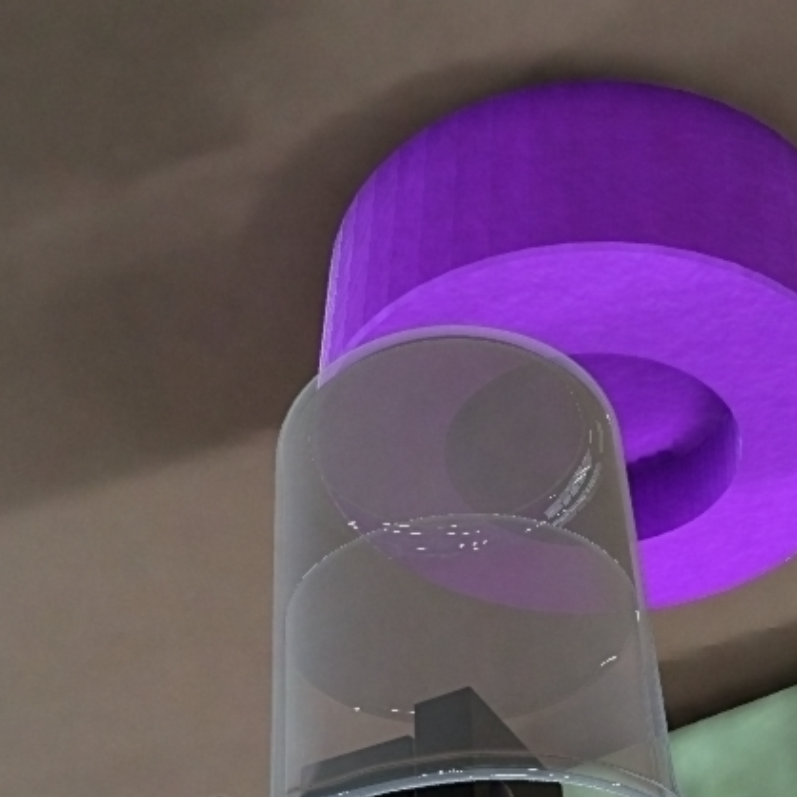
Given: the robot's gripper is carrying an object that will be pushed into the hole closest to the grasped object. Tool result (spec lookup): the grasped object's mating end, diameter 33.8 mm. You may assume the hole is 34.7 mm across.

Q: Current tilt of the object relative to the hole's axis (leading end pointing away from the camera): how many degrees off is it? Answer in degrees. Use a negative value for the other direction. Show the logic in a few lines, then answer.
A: If it were straight, the object would be seen about 49° from end-on
It's seen about 47° from end-on
Its tail end leans 49 - 47 = 2° toward the camera, so its leading end points away from the camera
=> 2
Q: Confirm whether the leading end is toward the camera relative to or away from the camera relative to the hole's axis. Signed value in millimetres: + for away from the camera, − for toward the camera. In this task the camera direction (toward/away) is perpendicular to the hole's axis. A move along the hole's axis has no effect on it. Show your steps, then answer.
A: Leading end at (447,433), hole at (592,457)
Gap along the axis ≈ 17.5 mm
Pushed straight in, it lands at (453,308)
Its miss has a component of 147.5 px toward the camera
Scale that way ≈ 6.16 px/mm
Offset = 147.5 / 6.16 = 23.9 mm
=> -23.9
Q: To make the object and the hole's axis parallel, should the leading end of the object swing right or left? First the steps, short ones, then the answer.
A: Leading end at (447,433)
30 mm back along its center line: (465,683)
If it were straight, that would be at (435,689)
The difference has a component of 30.3 px right
At about 11.28 px/mm, that's 30.3 / 11.28 = 2.7 mm
Its tail end leans asin(2.7 / 30) = 5° that way, so its leading end points left
=> Right
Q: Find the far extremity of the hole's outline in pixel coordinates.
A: (586,546)
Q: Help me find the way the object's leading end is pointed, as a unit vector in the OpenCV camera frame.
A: [-0.06, -0.80, 0.60]
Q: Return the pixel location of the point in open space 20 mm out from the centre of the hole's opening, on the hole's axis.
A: (594,596)
